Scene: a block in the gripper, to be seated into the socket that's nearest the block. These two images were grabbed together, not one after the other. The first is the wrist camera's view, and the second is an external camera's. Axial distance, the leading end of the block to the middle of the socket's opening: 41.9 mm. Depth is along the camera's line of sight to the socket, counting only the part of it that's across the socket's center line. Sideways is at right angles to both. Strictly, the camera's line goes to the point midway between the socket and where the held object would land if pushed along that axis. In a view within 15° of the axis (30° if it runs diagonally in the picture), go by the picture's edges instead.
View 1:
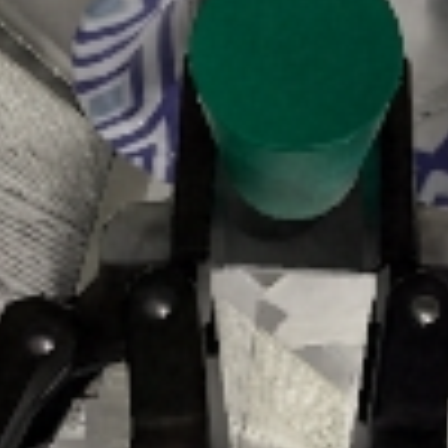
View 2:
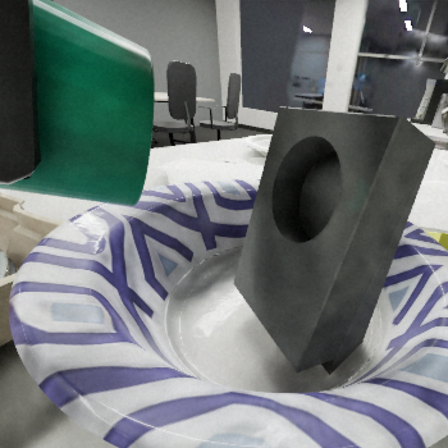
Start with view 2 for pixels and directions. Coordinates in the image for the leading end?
(139, 134)
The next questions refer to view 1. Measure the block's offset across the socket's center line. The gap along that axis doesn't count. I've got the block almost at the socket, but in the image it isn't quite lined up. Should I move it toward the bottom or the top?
top
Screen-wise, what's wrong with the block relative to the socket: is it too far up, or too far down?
It's too far down on the screen.
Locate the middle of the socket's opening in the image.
(274, 183)
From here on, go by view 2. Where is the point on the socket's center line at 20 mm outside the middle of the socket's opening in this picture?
(242, 175)
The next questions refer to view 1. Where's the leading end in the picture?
(292, 153)
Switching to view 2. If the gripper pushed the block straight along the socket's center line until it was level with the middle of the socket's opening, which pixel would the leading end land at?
(296, 181)
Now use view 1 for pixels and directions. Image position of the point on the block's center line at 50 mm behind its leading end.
(298, 71)
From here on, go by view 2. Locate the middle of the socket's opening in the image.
(301, 190)
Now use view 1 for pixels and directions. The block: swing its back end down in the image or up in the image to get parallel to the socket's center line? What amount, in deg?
0°
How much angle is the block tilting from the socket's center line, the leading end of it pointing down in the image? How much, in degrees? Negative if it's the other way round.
0
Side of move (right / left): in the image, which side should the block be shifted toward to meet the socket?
Left
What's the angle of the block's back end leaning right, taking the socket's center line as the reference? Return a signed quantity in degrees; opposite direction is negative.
-1
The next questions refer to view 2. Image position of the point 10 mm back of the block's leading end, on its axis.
(73, 114)
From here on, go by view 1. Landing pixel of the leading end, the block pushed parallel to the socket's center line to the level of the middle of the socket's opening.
(287, 191)
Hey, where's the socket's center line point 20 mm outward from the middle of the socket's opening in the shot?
(274, 166)
